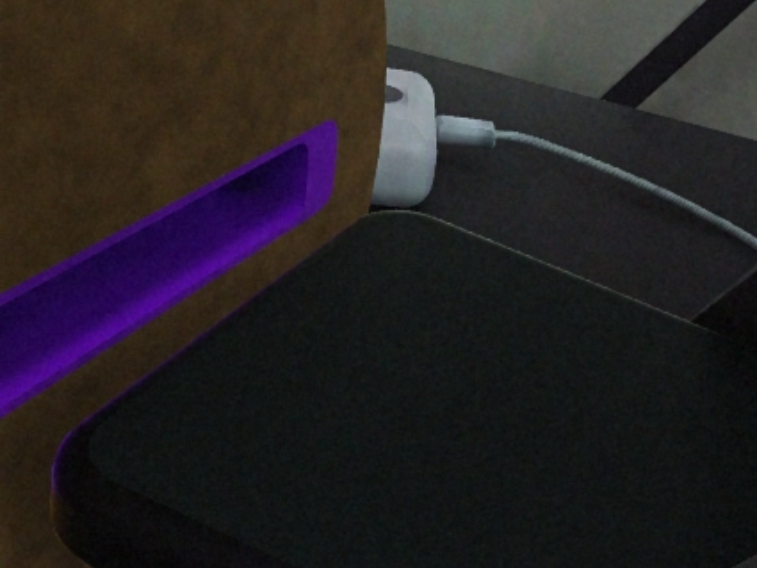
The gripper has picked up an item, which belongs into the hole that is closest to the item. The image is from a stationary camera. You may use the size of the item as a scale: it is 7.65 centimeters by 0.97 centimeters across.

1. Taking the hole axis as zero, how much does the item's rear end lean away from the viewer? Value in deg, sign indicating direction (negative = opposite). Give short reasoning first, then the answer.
If it were straight, the item would be seen about 63° from end-on
It's seen about 67° from end-on
Its rear end leans 67 - 63 = 4° away from the viewer, so its leading end points toward the viewer
Answer: 4
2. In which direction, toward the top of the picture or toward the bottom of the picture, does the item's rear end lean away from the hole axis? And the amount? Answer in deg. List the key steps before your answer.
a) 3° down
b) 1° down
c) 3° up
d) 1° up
Leading end at (233, 327)
50 mm back along its center line: (617, 495)
If it were straight, that would be at (623, 471)
The difference has a component of 25.0 px toward the bottom of the picture
At about 9.0 px/mm, that's 25.0 / 9.0 = 2.8 mm
Its rear end leans asin(2.8 / 50) = 3° that way, so its leading end points toward the top of the picture
Answer: a
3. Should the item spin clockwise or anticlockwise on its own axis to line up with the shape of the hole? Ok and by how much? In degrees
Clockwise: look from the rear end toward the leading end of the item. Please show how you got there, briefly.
Across its leading end, its midline runs from (228, 357) to (237, 297)
Matched to the hole, that would run from (228, 357) to (237, 297)
So it's rolled about 0°
Answer: 0°
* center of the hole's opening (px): (141, 274)
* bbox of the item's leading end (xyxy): [37, 213, 365, 491]
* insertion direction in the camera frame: [-0.92, -0.32, 0.21]
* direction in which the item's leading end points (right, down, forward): [-0.91, -0.38, 0.16]
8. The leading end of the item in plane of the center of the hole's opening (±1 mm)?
no
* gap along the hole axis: 15.2 mm
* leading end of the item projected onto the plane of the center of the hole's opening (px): (125, 288)
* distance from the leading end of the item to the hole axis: 3.0 mm
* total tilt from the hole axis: 5°
